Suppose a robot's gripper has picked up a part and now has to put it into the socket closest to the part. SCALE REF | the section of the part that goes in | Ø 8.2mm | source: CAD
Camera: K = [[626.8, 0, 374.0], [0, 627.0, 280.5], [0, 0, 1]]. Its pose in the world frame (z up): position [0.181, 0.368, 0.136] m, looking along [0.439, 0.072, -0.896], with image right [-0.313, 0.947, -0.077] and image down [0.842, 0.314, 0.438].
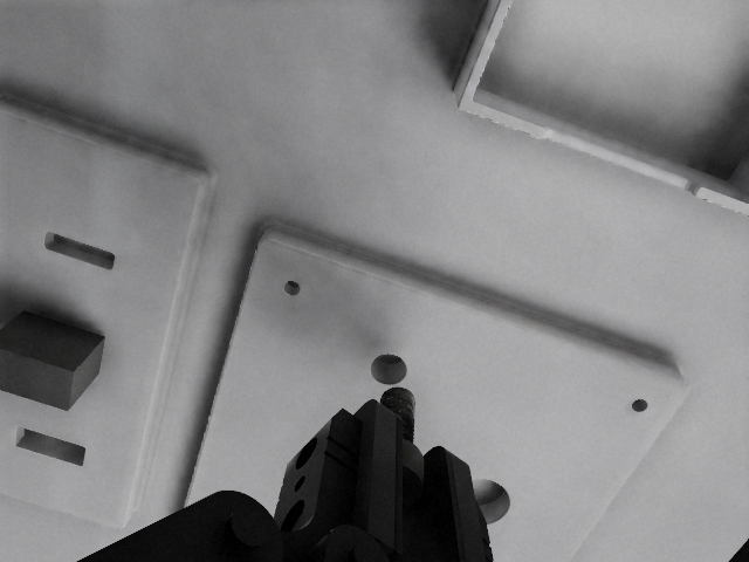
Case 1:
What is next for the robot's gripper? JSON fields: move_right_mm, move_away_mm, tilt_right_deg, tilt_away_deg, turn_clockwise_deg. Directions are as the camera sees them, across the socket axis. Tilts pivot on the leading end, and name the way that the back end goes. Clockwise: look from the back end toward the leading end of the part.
{"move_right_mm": -2.9, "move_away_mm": -1.5, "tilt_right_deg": 0, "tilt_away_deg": 0, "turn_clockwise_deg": 0}
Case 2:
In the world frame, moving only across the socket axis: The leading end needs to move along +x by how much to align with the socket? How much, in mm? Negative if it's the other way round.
-0.7
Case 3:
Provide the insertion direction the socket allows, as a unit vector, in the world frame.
[0.00, 0.00, -1.00]
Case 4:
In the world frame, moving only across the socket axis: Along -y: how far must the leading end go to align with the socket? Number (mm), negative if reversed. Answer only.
3.2
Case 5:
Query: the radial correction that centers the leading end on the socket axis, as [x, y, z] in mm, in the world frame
[-0.7, -3.2, 0.0]
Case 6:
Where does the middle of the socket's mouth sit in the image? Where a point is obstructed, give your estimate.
[388, 369]
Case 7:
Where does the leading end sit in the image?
[397, 400]
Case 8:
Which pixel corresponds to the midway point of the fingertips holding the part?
[388, 480]
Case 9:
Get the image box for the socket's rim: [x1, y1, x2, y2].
[370, 354, 406, 384]
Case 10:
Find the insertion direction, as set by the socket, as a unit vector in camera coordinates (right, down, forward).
[0.08, -0.44, 0.90]
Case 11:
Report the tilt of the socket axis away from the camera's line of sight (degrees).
34.2 deg
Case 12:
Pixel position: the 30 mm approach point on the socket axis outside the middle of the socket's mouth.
[380, 451]
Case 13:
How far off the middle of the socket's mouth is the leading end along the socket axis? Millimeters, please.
10.2 mm
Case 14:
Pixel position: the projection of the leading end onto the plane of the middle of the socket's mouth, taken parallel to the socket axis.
[399, 375]
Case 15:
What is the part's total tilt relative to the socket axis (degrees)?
0.3 deg
